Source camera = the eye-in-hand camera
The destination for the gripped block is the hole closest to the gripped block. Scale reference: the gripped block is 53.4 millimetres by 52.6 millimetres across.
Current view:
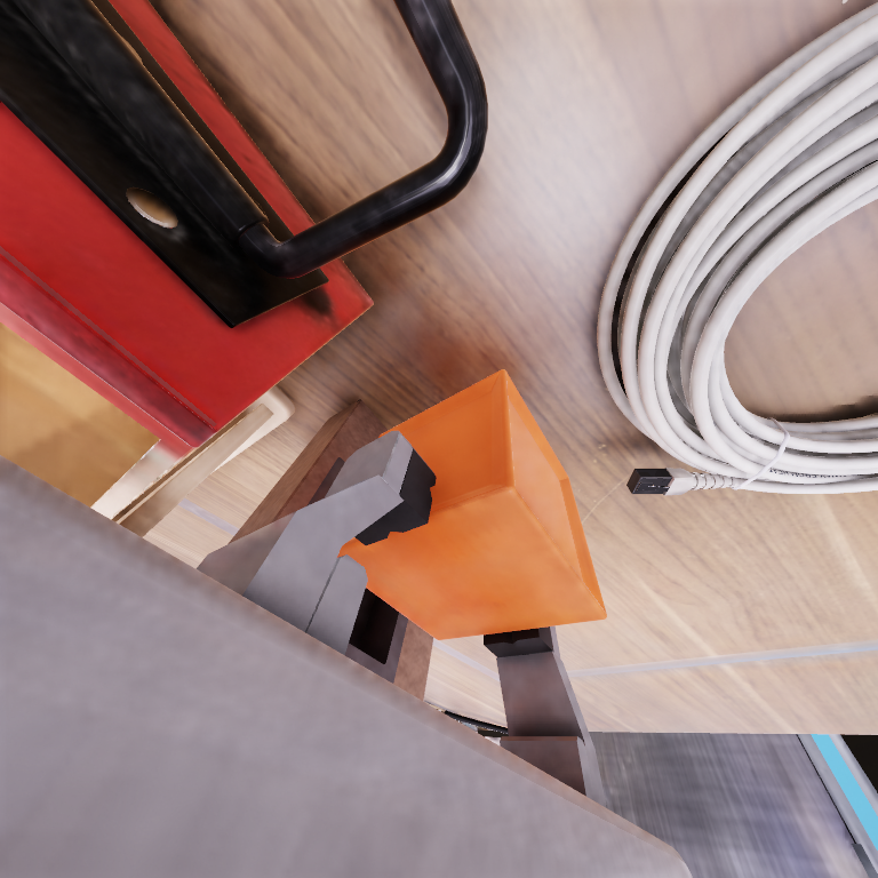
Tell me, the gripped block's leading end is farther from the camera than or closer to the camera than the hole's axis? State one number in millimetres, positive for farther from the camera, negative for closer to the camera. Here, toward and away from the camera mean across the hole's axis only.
-6
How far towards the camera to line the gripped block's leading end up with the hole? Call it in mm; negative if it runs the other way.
-6
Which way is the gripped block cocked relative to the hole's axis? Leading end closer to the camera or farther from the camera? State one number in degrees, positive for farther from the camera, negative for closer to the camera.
-1
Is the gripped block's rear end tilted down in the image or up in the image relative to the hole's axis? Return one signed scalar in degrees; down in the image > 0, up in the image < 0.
-1
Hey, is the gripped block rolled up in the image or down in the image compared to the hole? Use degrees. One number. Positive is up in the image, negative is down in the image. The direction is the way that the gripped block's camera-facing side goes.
-1
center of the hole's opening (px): (362, 563)
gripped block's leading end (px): (405, 529)
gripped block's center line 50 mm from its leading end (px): (538, 485)
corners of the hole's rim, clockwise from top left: (343, 475), (416, 544), (385, 665), (272, 596)
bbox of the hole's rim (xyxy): [272, 475, 416, 665]
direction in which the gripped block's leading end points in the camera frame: [-0.81, 0.39, 0.43]
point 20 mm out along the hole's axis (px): (398, 554)
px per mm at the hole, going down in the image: 2.5
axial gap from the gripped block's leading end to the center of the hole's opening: 31 mm
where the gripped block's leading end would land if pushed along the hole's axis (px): (348, 547)
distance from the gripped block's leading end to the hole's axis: 10 mm
